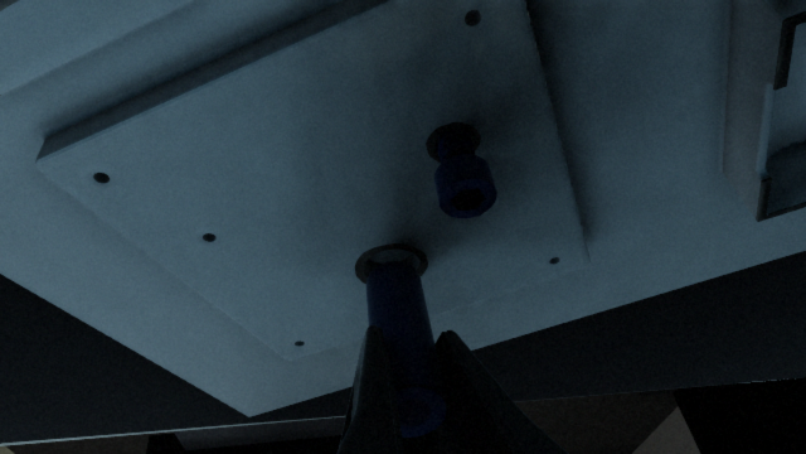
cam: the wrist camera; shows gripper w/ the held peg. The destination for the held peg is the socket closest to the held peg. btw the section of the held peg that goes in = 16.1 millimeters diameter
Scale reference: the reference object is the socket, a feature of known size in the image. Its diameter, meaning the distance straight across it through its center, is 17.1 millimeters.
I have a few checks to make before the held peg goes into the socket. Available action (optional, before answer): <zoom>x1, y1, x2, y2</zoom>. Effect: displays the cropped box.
<zoom>230, 164, 520, 454</zoom>
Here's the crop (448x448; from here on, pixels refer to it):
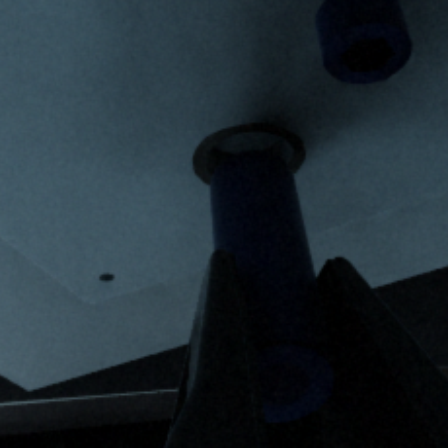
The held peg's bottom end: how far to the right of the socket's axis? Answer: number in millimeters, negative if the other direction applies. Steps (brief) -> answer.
Leading end at [252, 184], socket at [249, 159]
Gap along the axis ≈ 5.9 mm
Pushed straight in, it lands at [248, 159]
Its miss has a component of 1.2 px to the left
Scale that way ≈ 5.19 px/mm
Offset = 1.2 / 5.19 = 0.2 mm
=> -0.2
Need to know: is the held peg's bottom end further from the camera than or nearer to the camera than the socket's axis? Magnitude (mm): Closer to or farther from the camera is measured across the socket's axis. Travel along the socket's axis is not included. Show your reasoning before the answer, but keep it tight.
Leading end at [252, 184], socket at [249, 159]
Gap along the axis ≈ 5.9 mm
Pushed straight in, it lands at [248, 159]
Its miss has a component of 0.2 px further from the camera
Scale that way ≈ 3.1 px/mm
Offset = 0.2 / 3.1 = 0.1 mm
=> Further, 0.1 mm
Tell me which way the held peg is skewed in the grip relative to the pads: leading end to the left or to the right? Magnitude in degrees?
0 deg
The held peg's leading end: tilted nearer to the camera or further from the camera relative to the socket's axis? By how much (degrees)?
Further, 20 deg
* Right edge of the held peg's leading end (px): [294, 178]
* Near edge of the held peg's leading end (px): [247, 148]
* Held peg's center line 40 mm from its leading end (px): [274, 336]
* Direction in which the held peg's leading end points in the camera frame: [-0.10, -0.48, 0.87]
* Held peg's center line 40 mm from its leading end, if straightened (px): [279, 389]
